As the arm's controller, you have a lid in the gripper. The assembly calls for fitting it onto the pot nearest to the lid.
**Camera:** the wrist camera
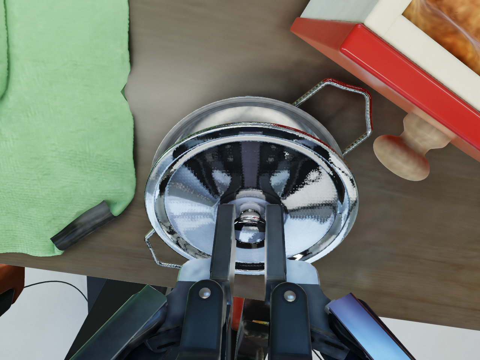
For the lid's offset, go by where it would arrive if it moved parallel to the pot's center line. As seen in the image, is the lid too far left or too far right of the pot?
Too far right

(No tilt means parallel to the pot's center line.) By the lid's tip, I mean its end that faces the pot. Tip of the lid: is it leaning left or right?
Right.

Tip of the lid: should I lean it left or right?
Left.

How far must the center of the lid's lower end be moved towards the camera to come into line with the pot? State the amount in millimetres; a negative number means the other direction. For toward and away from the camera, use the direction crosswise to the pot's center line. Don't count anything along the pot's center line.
1.8

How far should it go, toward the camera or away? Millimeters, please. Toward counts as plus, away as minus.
+1.8 mm

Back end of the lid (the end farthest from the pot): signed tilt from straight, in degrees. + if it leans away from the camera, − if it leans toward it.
13°

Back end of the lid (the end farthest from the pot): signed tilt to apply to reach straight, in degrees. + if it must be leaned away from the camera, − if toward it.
-13°

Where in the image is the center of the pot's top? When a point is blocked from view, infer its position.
[248, 195]

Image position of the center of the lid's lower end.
[250, 211]

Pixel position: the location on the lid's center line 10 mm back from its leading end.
[249, 227]

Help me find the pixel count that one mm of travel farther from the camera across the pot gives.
1.7

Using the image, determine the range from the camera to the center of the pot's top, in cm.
16.1 cm

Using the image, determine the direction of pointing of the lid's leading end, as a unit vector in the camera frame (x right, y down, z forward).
[0.04, -0.65, 0.76]

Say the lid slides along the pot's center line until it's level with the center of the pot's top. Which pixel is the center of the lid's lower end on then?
[249, 198]
